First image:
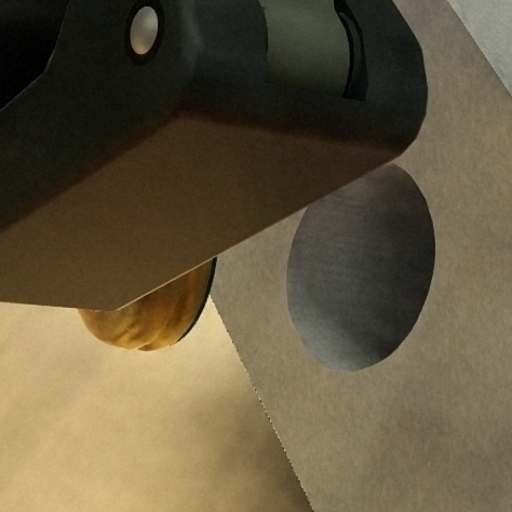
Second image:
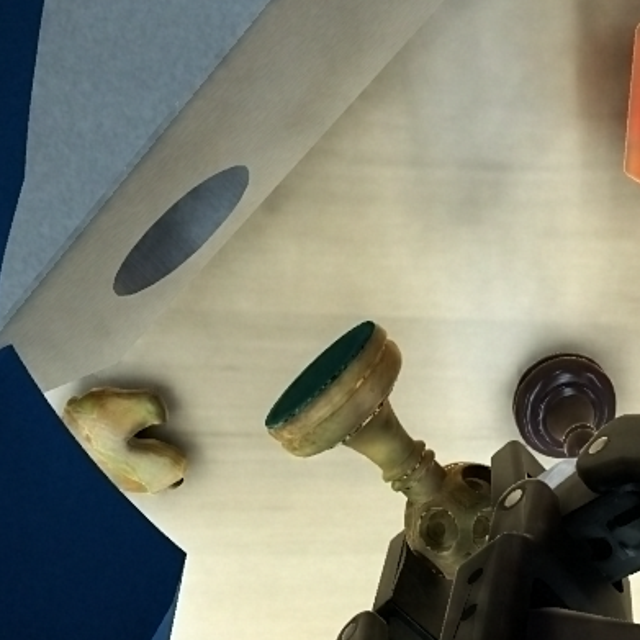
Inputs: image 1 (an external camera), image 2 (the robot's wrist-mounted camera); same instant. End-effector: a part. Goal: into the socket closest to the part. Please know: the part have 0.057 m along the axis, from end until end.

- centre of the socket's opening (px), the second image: (184, 232)

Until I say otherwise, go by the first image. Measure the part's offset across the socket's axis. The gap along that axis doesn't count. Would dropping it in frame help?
No

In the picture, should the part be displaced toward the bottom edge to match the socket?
No

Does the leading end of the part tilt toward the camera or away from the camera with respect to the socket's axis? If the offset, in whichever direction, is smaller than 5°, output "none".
toward

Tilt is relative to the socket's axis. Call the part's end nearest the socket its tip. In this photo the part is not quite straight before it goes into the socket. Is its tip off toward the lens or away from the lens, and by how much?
Toward the lens, 9°

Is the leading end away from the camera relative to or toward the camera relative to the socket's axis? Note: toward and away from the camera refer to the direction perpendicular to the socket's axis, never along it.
away
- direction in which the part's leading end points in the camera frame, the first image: [0.82, 0.06, 0.57]
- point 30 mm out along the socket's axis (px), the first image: (204, 238)
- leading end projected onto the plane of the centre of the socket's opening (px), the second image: (186, 235)
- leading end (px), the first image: (170, 243)
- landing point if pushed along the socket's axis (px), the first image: (345, 273)
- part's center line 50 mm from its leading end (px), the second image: (476, 536)
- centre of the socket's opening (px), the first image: (357, 266)

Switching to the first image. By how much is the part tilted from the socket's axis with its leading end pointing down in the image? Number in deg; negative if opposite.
-6

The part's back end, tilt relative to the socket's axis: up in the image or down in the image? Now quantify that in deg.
down, 6°
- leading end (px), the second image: (317, 371)
